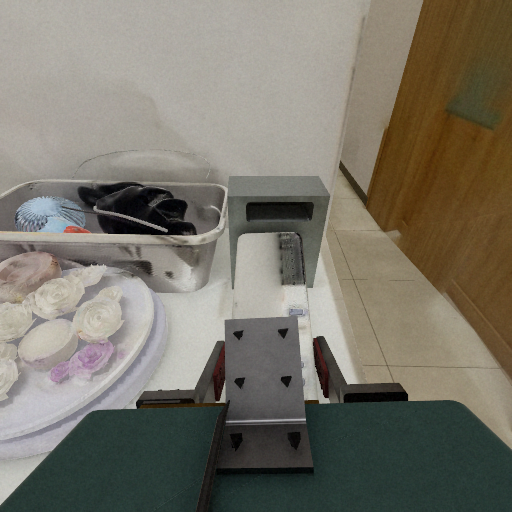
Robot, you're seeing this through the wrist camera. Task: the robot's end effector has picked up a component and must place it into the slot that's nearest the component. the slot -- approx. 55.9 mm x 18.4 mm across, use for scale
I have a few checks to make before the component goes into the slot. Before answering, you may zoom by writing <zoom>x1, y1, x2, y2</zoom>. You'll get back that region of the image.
<zoom>200, 150, 360, 310</zoom>
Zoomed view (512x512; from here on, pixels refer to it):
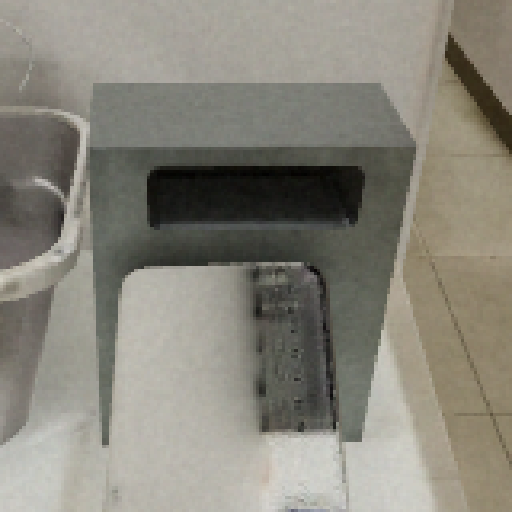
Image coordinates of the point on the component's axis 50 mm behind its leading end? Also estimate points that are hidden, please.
[225, 448]
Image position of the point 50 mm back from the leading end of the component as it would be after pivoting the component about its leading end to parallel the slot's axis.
[241, 400]
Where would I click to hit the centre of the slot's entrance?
[255, 198]
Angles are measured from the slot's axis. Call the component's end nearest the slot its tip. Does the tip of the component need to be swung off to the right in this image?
No.
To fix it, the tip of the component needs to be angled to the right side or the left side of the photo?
It needs to be angled to the left side.
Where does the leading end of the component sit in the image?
[223, 278]
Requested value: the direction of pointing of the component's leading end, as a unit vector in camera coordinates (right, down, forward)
[0.01, -0.85, 0.53]
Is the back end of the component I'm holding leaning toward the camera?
No.
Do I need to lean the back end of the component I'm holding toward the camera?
Yes.
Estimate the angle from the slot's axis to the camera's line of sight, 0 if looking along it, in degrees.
29.0 deg
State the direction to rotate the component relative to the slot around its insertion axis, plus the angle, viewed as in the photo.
clockwise, 5.9°
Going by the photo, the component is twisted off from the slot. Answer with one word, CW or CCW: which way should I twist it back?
CW
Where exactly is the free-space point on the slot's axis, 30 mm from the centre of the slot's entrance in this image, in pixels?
[269, 260]
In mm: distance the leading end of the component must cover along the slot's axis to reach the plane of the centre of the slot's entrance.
5.2 mm
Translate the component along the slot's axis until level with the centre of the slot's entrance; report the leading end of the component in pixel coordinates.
[221, 267]
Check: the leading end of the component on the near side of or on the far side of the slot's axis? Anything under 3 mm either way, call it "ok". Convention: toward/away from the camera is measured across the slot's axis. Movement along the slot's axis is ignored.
Far side
